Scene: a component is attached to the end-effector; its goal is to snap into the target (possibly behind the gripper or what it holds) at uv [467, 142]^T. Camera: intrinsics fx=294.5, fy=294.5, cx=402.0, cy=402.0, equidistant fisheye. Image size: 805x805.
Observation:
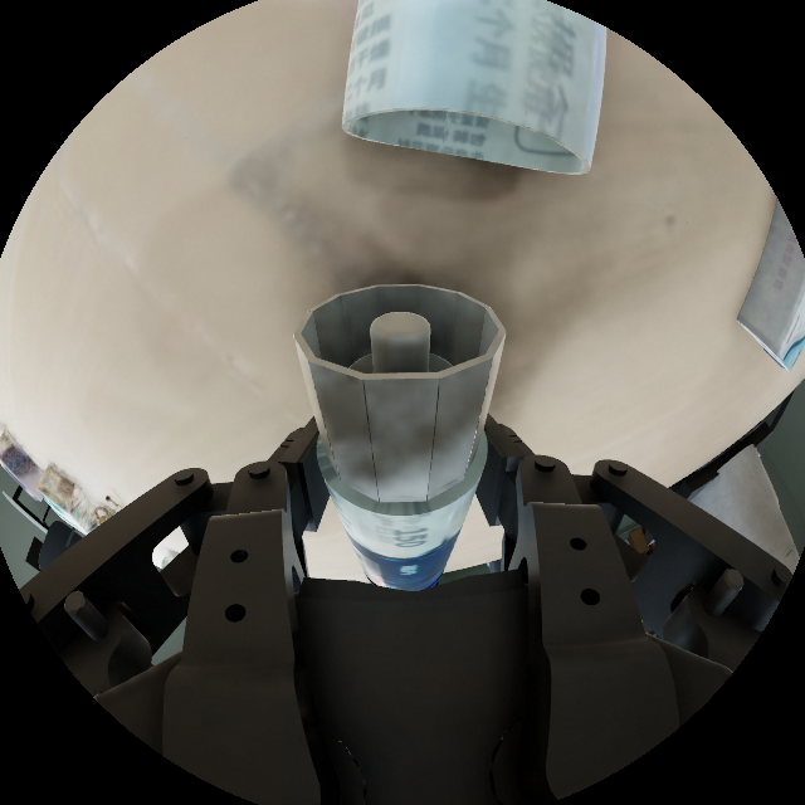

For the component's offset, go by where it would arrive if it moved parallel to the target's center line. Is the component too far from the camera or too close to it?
Too close to the camera, by 10.5 mm.

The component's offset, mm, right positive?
-8.1 mm

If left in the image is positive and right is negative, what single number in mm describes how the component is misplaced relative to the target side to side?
+8.1 mm

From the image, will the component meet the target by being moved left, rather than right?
No

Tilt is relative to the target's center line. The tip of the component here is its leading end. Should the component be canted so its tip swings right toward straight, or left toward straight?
Right
